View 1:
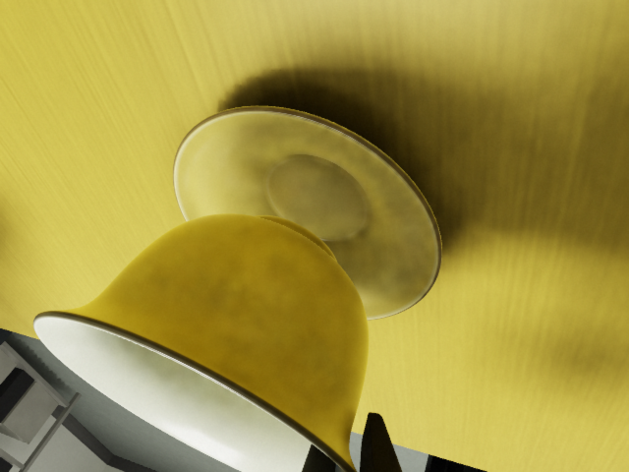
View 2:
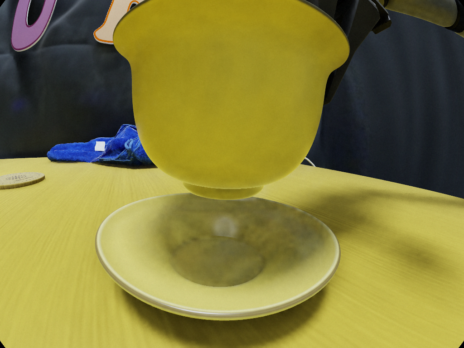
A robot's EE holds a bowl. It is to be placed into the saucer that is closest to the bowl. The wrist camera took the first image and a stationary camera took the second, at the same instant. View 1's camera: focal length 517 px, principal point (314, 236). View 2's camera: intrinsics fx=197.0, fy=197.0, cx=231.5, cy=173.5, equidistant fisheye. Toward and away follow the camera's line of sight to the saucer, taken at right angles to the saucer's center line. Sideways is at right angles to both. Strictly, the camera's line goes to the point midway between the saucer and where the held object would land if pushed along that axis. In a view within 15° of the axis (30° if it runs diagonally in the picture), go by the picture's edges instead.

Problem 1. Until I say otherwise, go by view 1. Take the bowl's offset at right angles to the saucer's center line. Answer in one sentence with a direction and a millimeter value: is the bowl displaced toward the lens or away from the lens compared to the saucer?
It is displaced 7.5 mm toward the lens.

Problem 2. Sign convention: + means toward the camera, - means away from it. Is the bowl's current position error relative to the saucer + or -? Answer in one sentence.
The error is +.

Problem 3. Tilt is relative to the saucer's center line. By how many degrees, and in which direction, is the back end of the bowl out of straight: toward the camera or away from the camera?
6°, away from the camera

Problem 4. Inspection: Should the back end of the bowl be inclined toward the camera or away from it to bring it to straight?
The back end should be inclined 6° toward the camera.
